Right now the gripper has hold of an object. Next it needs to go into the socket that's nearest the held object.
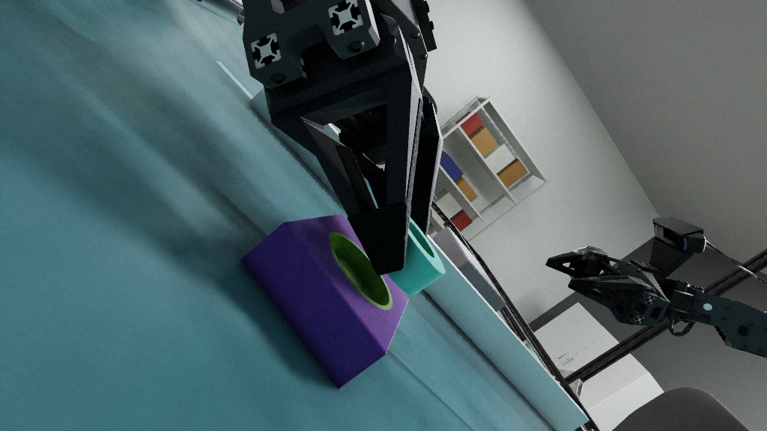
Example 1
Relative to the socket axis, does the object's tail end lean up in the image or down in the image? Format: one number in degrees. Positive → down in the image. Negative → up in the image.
2

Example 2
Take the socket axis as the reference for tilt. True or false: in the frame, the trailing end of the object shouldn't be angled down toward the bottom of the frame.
True

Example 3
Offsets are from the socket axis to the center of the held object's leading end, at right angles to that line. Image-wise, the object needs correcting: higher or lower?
Higher

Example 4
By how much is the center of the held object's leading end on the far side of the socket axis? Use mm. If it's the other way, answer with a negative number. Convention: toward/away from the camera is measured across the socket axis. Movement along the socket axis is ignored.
-1.4

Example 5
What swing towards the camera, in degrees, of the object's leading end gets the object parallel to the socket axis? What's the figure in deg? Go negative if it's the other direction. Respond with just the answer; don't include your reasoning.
1

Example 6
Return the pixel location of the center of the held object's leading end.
(389, 259)

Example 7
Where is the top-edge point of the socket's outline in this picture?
(335, 235)

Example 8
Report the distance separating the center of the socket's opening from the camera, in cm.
19.7 cm

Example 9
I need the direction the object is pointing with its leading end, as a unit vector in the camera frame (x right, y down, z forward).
[-0.78, 0.59, 0.19]

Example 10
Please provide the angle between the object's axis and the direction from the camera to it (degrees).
76 deg

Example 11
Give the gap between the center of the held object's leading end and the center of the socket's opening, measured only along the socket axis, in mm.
15.3 mm

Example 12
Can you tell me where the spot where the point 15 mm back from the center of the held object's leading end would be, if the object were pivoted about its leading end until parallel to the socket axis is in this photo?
(412, 241)

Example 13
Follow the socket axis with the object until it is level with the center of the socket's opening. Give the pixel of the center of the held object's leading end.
(367, 277)
